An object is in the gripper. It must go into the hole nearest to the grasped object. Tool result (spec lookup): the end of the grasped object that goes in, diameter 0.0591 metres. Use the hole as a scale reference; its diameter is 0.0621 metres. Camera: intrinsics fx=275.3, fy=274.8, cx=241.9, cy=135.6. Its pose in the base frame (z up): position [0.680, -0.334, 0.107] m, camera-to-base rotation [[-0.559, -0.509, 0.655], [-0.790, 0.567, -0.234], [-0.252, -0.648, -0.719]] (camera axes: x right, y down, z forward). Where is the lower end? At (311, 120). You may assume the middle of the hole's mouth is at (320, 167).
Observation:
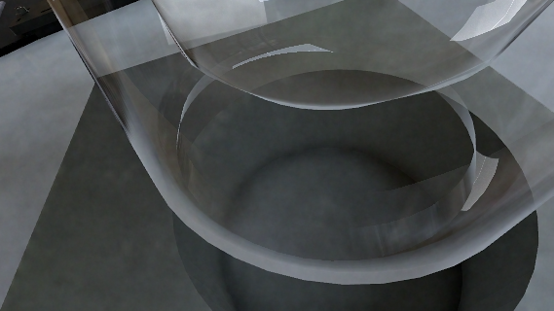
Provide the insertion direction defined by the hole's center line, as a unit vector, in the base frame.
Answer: [0.00, 0.00, -1.00]
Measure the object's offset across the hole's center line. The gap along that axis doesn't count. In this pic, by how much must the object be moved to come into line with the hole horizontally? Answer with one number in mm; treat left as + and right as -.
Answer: -0.9 mm
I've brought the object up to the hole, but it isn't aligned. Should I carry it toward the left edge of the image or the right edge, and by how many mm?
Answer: The right edge, 0.9 mm
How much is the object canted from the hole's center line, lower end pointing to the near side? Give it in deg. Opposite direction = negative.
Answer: 3
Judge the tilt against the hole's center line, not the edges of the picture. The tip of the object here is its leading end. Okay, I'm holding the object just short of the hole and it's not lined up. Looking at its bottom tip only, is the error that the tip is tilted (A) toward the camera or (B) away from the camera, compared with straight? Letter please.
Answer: A
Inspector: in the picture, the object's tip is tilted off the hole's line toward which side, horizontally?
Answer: Left
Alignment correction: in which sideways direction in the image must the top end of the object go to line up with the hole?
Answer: Left
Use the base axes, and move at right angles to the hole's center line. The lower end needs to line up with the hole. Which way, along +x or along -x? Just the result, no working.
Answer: -x
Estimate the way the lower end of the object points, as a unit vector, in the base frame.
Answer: [0.05, 0.14, -0.99]
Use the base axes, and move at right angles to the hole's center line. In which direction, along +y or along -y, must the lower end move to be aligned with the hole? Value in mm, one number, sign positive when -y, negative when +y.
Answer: -2.7
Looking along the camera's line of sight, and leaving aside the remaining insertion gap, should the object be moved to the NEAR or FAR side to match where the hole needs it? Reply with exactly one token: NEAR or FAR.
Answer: NEAR
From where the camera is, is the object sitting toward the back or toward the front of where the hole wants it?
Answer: back
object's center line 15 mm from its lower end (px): (318, 47)
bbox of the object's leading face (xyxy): [170, 49, 485, 271]
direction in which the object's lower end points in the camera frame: [0.11, 0.69, 0.71]
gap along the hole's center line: 8.0 mm
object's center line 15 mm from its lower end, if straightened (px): (304, 51)
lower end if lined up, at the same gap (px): (318, 141)
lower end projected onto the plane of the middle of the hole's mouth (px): (314, 147)
